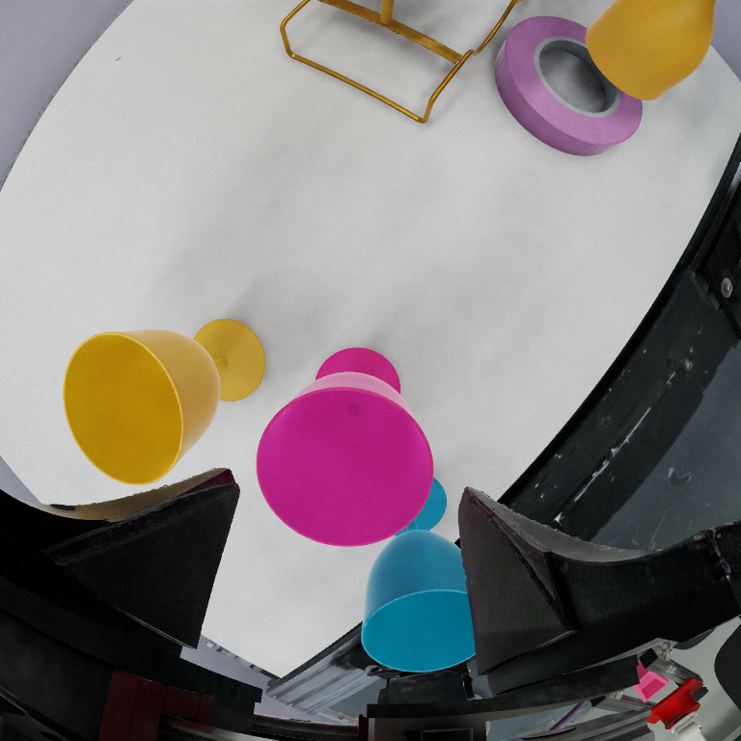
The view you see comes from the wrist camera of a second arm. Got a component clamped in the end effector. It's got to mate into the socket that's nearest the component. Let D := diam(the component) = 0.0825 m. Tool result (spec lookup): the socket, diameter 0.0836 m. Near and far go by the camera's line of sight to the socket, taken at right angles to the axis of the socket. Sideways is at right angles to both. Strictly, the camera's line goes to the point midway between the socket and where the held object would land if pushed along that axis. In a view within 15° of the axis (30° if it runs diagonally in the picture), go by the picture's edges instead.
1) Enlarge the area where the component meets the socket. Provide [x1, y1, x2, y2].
[520, 0, 710, 190]
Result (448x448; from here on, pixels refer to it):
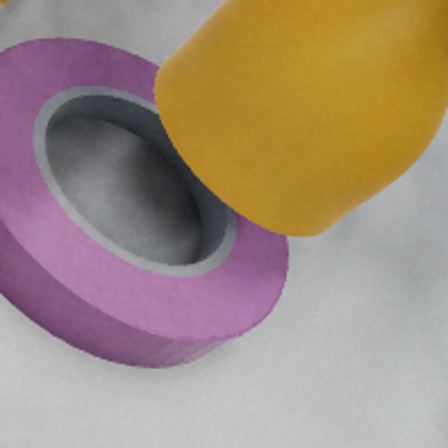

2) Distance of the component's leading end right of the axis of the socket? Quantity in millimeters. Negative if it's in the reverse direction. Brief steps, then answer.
Leading end at (253, 139), socket at (140, 176)
Gap along the axis ≈ 54.0 mm
Pushed straight in, it lands at (182, 199)
Its miss has a component of 46.5 px right
Scale that way ≈ 2.54 px/mm
Offset = 46.5 / 2.54 = 18.3 mm
Answer: 18.3

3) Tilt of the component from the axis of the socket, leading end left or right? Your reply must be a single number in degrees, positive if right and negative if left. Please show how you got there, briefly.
Leading end at (253, 139)
30 mm back along its center line: (297, 101)
If it were straight, that would be at (298, 101)
The difference has a component of 0.4 px left
At about 3.08 px/mm, that's 0.4 / 3.08 = 0.1 mm
Its rear end leans asin(0.1 / 30) = 0° that way
Answer: 0

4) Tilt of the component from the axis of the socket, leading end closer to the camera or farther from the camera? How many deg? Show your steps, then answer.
If it were straight, the component would be seen about 52° from end-on
It's seen about 51° from end-on
Its rear end leans 52 - 51 = 1° closer to the camera, so its leading end points farther from the camera
Answer: farther, 1 deg
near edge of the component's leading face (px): (204, 185)
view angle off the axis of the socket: 45 deg
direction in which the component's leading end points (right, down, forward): [0.02, -0.19, 0.98]
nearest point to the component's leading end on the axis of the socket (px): (206, 110)
